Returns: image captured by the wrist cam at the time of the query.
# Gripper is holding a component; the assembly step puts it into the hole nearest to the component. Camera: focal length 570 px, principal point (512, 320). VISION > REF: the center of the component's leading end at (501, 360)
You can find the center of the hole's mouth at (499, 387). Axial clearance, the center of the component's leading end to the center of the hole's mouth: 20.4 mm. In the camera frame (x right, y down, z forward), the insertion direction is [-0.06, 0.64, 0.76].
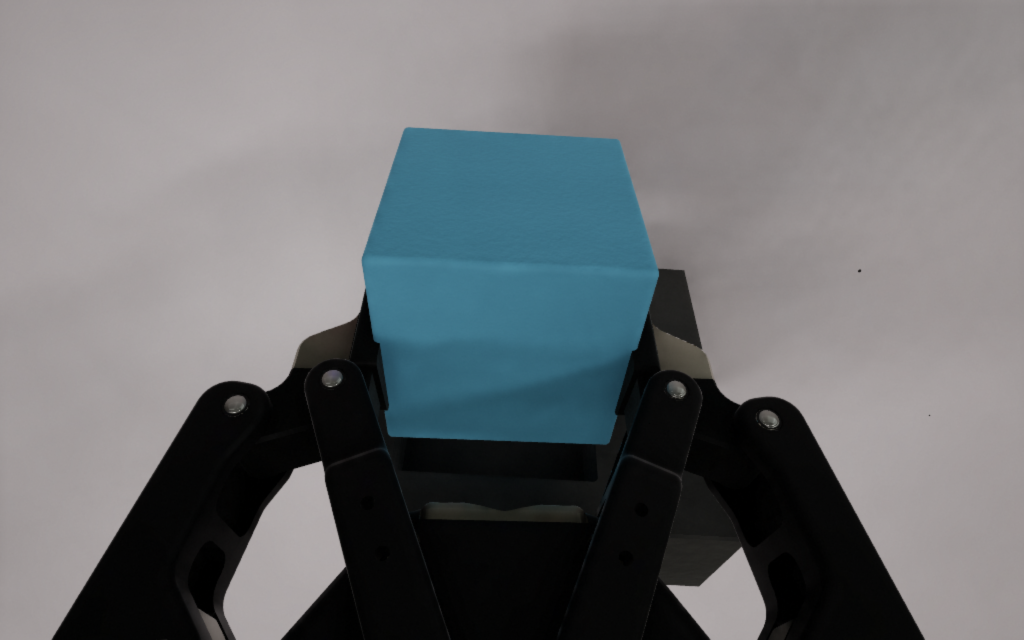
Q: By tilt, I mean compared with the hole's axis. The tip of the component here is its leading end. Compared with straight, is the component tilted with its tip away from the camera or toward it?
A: It's tilted with its tip toward the camera.
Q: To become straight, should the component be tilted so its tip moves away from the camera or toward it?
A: It should be tilted so its tip moves away from the camera.
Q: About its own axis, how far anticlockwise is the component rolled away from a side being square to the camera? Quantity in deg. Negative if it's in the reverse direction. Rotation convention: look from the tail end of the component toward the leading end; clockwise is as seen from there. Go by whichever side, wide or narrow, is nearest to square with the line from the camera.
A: +2
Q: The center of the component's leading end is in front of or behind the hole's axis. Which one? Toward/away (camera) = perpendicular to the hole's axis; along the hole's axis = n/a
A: In front
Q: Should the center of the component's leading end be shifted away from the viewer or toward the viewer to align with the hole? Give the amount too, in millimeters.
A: Away, 3.6 mm
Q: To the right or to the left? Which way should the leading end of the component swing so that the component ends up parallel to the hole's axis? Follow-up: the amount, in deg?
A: Left, 1 deg
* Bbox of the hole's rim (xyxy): [389, 310, 598, 482]
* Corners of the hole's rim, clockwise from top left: (418, 310), (587, 321), (598, 482), (389, 469)
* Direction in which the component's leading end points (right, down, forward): [-0.06, 0.73, 0.68]
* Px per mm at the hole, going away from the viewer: 2.5
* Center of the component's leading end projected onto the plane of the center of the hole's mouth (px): (498, 396)
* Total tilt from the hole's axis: 7 deg
